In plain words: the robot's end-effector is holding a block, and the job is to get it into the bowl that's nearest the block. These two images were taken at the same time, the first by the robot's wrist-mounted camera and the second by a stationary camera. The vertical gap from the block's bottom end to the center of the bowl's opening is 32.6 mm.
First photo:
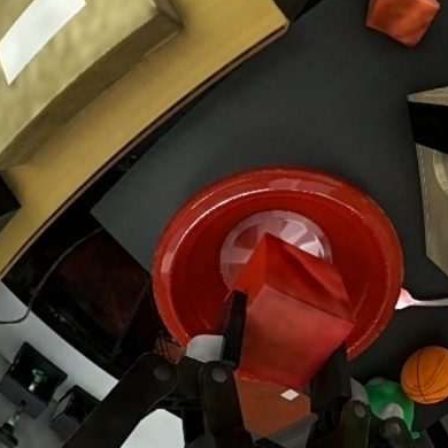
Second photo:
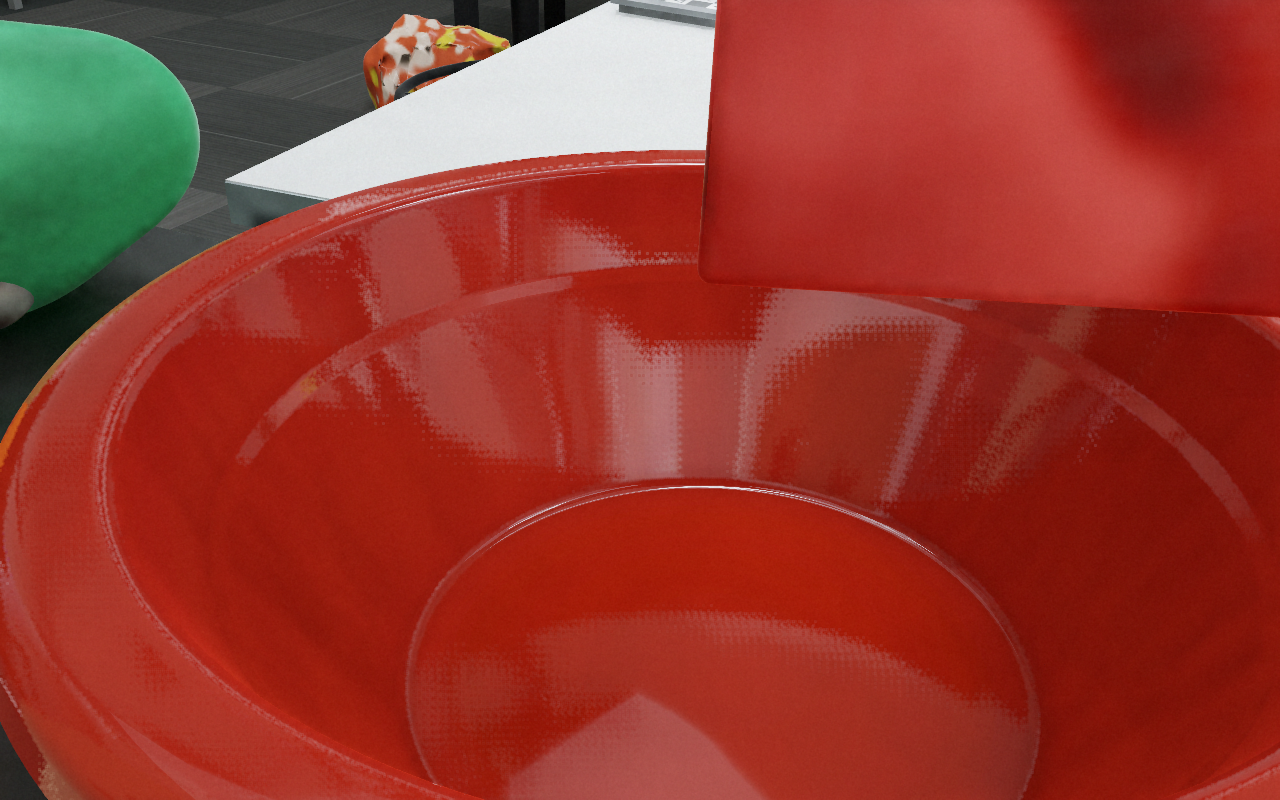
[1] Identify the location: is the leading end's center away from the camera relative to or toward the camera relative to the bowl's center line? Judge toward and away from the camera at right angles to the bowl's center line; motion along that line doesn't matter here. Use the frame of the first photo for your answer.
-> toward
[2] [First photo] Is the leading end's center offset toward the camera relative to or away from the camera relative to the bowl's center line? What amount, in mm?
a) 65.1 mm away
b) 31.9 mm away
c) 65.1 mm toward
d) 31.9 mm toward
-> d
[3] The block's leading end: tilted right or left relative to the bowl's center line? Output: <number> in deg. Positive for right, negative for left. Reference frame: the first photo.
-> -1
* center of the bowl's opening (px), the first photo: x=282, y=298
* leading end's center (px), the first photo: x=280, y=283
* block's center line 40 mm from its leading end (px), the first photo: x=290, y=329
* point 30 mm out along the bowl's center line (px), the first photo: x=287, y=325
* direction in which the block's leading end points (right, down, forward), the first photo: [-0.12, -0.22, 0.97]
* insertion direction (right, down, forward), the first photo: [-0.10, -0.22, 0.97]
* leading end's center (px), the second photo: x=959, y=193
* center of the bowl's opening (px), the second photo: x=739, y=359
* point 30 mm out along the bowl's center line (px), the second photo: x=755, y=127
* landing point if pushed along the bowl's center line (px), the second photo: x=910, y=484
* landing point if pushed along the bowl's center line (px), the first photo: x=276, y=257
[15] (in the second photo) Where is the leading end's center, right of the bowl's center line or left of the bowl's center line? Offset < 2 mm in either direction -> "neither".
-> right
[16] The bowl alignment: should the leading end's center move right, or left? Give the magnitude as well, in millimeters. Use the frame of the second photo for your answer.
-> left, 21.1 mm
